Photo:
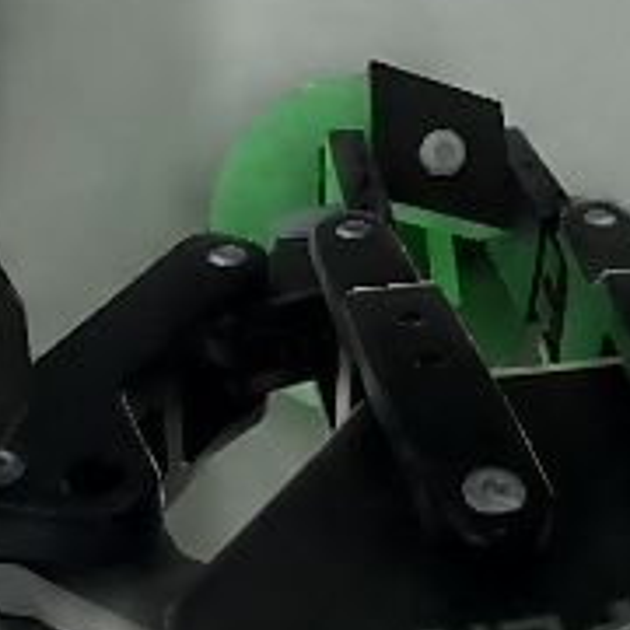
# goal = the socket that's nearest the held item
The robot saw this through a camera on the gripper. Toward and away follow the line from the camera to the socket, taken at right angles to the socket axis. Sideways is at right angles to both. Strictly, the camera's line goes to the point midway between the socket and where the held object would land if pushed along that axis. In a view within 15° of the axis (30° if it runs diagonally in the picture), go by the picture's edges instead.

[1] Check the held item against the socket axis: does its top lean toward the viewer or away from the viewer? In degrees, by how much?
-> toward, 16 deg
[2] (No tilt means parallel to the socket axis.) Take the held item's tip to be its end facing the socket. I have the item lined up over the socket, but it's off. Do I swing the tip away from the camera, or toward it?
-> Toward the camera.
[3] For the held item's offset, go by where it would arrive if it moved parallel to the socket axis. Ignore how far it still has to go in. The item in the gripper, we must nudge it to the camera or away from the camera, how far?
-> To the camera, 12 mm.
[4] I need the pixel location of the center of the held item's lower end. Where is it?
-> (416, 165)
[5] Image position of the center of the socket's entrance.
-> (387, 225)
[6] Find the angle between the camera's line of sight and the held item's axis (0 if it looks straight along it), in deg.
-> 14 deg
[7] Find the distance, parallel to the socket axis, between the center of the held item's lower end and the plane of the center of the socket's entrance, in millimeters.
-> 5 mm
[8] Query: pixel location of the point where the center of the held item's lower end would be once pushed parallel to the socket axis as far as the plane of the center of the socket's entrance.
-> (411, 175)
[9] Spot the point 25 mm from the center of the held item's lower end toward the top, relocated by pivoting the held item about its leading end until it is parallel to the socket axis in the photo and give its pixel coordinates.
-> (450, 107)
